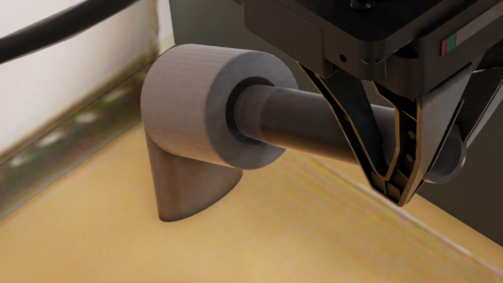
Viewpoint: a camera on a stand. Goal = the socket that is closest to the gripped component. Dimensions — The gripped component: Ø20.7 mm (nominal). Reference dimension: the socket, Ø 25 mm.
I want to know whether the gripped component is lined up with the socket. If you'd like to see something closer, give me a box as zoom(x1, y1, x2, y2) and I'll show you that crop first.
zoom(180, 10, 380, 210)
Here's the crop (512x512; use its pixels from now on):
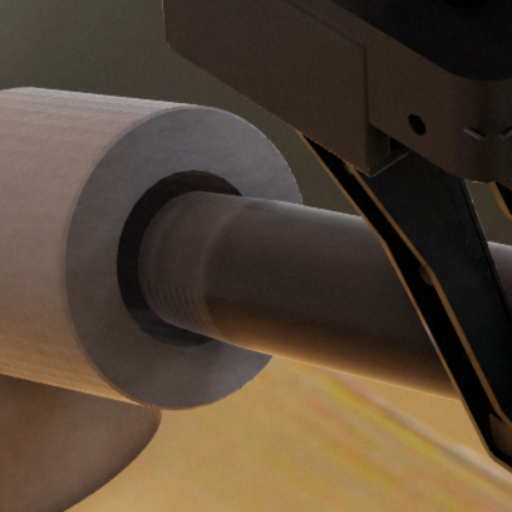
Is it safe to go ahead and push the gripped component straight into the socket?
Yes. It's lined up and straight, so guide it straight in.
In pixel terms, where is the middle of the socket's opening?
(189, 258)
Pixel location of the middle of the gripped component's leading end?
(193, 259)
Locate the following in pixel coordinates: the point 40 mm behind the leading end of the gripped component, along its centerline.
(373, 299)
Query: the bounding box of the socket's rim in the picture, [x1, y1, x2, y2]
[116, 170, 260, 346]
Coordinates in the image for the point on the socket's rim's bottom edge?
(175, 346)
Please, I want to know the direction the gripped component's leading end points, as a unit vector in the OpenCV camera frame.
[-0.59, -0.15, 0.79]
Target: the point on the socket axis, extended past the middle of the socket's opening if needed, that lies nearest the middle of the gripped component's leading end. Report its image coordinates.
(192, 259)
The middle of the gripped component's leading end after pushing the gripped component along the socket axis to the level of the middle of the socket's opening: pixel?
(190, 258)
